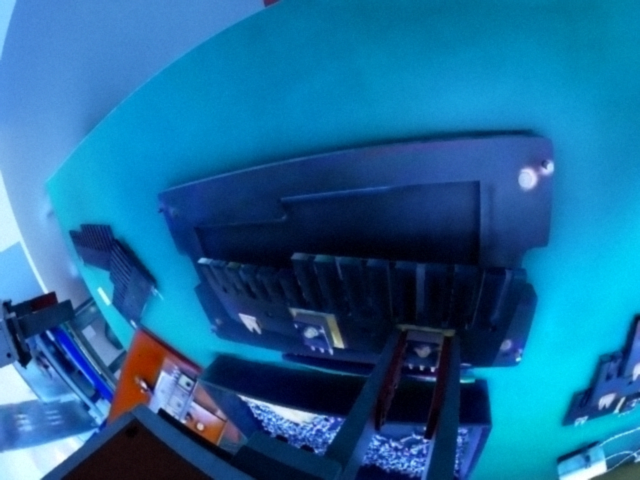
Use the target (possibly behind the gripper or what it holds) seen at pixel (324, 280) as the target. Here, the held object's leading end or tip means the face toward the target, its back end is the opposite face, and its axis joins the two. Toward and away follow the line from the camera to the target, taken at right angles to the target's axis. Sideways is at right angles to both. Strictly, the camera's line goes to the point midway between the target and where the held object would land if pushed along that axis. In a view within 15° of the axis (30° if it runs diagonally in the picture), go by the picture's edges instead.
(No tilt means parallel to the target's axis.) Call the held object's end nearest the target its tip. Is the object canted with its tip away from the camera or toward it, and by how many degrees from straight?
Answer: Tip toward the camera, 11°
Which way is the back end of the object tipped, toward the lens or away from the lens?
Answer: Away from the lens
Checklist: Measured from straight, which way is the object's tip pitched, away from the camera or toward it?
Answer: The tip is pitched 11° toward the camera.
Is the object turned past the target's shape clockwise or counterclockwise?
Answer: clockwise
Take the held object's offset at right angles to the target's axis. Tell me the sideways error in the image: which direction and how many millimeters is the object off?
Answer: Right, 12 mm
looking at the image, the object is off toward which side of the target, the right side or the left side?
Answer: the right side
